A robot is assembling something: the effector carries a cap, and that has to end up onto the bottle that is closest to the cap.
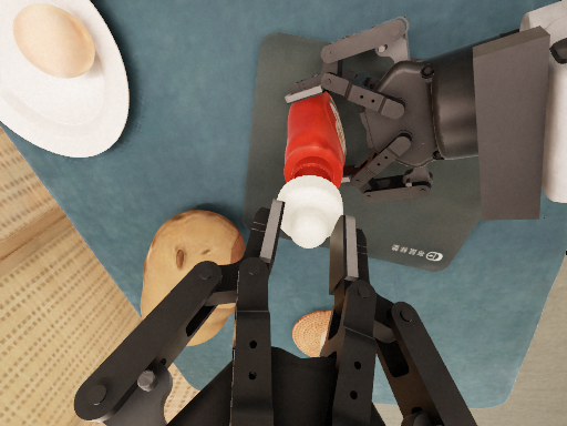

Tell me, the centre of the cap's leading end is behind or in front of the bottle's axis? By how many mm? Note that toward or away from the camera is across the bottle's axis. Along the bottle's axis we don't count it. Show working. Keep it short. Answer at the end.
Leading end at (309, 204), bottle at (311, 183)
Gap along the axis ≈ 26.6 mm
Pushed straight on, it lands at (311, 183)
Its miss has a component of 0.0 px away from the viewer
Scale that way ≈ 1.33 px/mm
Offset = 0.0 / 1.33 = 0.0 mm
Answer: 0.0 mm
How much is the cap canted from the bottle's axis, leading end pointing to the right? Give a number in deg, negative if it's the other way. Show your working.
Leading end at (309, 204)
30 mm back along its center line: (308, 236)
If it were straight, that would be at (305, 234)
The difference has a component of 3.2 px to the right
At about 1.97 px/mm, that's 3.2 / 1.97 = 1.6 mm
Its back end leans asin(1.6 / 30) = 3° that way, so its leading end points to the left
Answer: -3
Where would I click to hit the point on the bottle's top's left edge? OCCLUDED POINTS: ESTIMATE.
(289, 181)
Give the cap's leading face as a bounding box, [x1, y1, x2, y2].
[277, 174, 342, 229]
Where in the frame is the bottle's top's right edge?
(334, 186)
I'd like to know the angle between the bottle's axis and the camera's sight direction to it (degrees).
27°
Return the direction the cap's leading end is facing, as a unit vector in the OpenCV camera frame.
[0.09, -0.57, 0.81]
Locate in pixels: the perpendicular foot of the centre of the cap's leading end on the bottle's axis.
(309, 203)
